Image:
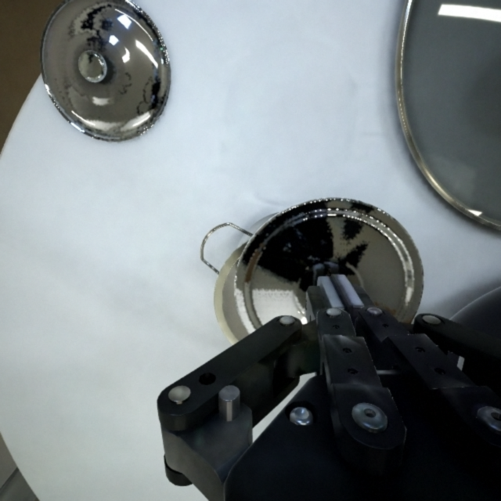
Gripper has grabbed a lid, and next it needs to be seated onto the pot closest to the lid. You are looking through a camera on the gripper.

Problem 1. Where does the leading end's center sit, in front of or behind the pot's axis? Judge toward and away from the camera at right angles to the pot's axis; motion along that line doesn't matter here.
in front
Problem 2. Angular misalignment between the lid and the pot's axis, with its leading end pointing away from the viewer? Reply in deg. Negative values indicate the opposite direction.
1
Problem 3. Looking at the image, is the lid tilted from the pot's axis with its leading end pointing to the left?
yes
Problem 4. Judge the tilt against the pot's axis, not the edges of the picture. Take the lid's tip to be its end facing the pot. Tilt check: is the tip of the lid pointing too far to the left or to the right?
left
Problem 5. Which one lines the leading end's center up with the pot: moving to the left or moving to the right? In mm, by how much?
20.2 mm left
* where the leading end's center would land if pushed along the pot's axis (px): x=323, y=277
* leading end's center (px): x=326, y=289
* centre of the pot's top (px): x=293, y=305
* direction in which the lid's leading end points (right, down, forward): [0.04, -0.31, 0.95]
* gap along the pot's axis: 15.6 mm
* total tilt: 3°
